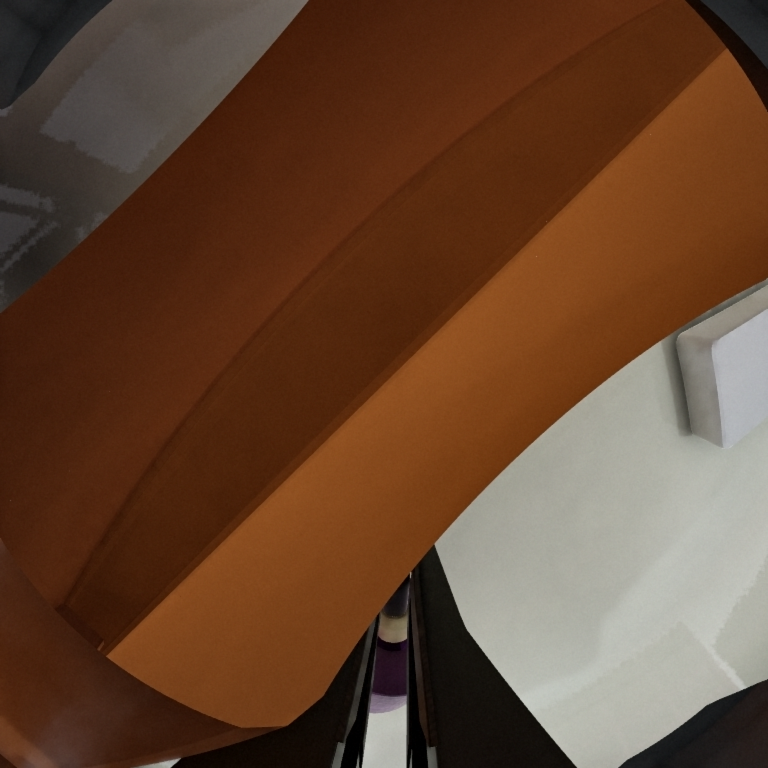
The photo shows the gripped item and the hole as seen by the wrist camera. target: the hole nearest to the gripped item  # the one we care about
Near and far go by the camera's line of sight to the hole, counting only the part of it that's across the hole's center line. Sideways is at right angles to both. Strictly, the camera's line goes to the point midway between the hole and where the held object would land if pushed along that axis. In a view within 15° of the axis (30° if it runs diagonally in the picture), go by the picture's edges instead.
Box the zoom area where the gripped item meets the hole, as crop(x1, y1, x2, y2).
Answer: crop(350, 560, 450, 660)
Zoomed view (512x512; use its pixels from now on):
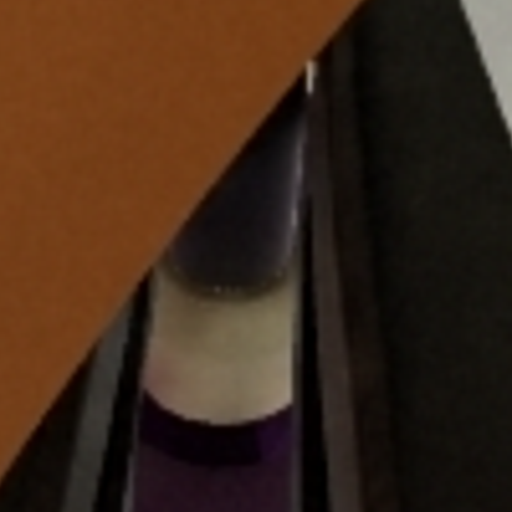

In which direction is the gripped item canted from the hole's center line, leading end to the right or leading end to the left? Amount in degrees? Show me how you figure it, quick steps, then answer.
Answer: Leading end at (223, 349)
20 mm back along its center line: (231, 206)
If it were straight, that would be at (293, 232)
The difference has a component of 66.4 px to the left
At about 16.98 px/mm, that's 66.4 / 16.98 = 3.9 mm
Its tail end leans asin(3.9 / 20) = 11° that way, so its leading end points to the right
=> right, 11°
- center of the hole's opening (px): (216, 363)
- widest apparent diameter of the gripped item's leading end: 194 px
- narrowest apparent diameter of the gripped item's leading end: 162 px
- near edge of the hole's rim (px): (160, 453)
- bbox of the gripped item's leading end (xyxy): [126, 269, 320, 432]
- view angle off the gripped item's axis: 26°
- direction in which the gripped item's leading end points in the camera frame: [-0.01, 0.89, 0.46]
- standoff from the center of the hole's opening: 3.0 mm
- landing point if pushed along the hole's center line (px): (214, 364)
